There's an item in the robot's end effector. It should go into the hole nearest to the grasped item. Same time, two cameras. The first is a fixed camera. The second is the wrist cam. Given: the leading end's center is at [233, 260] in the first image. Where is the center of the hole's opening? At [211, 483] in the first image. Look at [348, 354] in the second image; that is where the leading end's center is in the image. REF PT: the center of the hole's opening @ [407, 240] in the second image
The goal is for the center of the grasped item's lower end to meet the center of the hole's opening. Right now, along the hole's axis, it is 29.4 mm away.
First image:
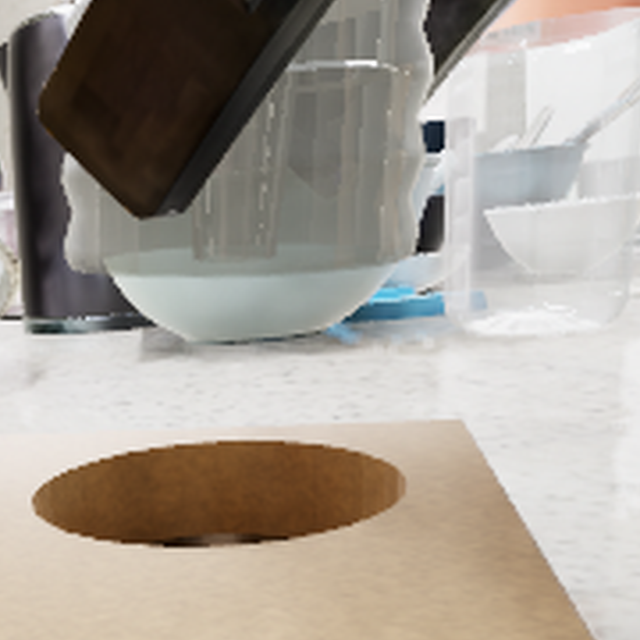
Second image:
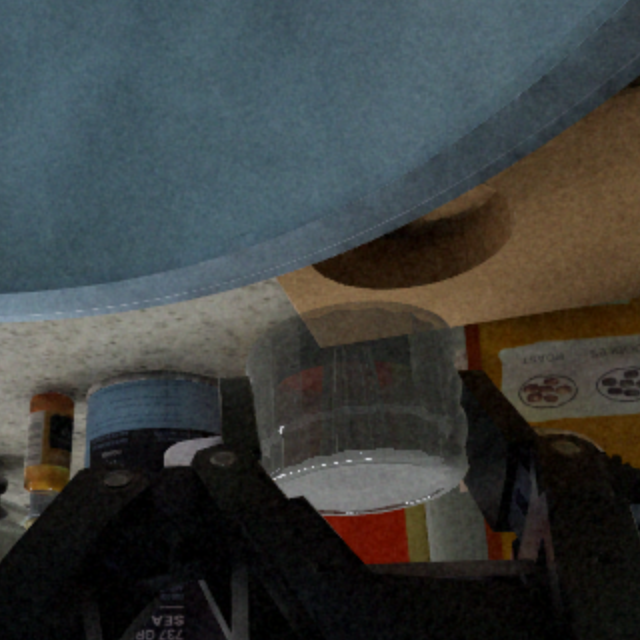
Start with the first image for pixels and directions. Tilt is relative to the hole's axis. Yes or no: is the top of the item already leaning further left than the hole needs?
no

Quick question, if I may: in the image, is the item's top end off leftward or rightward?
It is off 3.8° rightward.
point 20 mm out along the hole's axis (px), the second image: [414, 312]

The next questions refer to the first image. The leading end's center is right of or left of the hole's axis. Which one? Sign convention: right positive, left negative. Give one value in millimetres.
4.5

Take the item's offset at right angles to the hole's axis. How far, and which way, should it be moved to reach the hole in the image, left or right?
4.5 mm left
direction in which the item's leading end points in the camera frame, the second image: [-0.03, -0.92, 0.39]
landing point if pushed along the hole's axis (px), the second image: [340, 249]

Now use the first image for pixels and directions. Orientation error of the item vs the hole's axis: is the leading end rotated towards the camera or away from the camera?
away
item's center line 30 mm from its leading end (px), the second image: [360, 470]

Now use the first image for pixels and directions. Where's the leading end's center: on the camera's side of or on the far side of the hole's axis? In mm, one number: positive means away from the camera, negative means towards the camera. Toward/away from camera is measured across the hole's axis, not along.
16.1
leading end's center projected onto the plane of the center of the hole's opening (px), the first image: [241, 454]

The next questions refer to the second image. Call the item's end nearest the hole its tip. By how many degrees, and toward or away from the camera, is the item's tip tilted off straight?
4.4 degrees, away from the camera.

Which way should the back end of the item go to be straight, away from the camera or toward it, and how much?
Away from the camera, 4.4 degrees.

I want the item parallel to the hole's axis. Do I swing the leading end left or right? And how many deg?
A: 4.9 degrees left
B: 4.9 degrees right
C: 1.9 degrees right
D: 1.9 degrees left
C
